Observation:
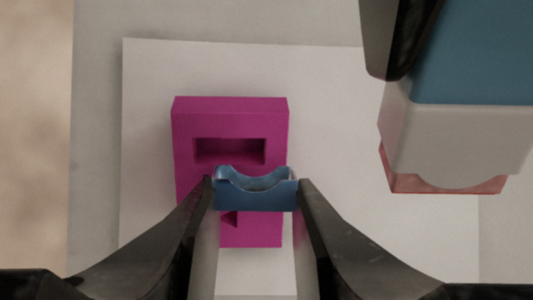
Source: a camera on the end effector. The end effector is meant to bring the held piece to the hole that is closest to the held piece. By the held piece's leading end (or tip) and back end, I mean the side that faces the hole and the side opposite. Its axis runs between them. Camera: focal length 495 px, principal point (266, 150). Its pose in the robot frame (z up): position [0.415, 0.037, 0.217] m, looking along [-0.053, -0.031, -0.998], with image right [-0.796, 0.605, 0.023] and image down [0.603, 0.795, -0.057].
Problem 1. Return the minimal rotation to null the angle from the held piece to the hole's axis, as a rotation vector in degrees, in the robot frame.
[-13, 9, 0]

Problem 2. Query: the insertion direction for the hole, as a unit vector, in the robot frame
[-0.30, -0.43, -0.85]

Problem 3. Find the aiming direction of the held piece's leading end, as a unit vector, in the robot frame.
[-0.16, -0.23, -0.96]

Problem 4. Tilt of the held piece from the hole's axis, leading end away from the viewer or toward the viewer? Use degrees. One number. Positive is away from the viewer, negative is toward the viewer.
+16

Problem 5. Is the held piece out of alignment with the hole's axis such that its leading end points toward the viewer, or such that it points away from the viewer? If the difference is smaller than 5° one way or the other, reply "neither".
away

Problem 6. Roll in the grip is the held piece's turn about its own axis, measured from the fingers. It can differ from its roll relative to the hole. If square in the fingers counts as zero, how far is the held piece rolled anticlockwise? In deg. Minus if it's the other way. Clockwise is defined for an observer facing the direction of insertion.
-1

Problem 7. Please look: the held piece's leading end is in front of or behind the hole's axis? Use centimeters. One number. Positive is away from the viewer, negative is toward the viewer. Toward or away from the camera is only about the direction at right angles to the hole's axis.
-0.03

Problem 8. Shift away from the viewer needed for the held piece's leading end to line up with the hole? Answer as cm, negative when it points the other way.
+0.03

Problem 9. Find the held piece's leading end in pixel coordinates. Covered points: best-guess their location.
(254, 179)

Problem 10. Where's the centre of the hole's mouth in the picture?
(229, 151)

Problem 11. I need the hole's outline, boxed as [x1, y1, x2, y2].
[192, 137, 266, 165]

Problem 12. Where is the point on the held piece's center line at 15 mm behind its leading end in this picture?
(254, 195)

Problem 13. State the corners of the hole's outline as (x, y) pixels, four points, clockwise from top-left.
(192, 137), (266, 138), (266, 165), (193, 164)

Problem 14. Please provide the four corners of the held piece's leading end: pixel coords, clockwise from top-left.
(215, 164), (293, 165), (292, 195), (215, 193)

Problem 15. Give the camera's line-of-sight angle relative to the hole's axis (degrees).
29°

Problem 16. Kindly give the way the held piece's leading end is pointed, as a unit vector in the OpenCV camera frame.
[-0.04, -0.22, 0.97]

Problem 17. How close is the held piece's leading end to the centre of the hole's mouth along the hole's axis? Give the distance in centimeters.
1.81 cm

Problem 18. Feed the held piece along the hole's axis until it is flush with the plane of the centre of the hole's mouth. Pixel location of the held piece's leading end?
(253, 150)

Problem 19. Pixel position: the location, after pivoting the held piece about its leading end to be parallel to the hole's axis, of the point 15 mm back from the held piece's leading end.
(255, 209)

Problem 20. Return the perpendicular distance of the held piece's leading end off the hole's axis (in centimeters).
0.78 cm
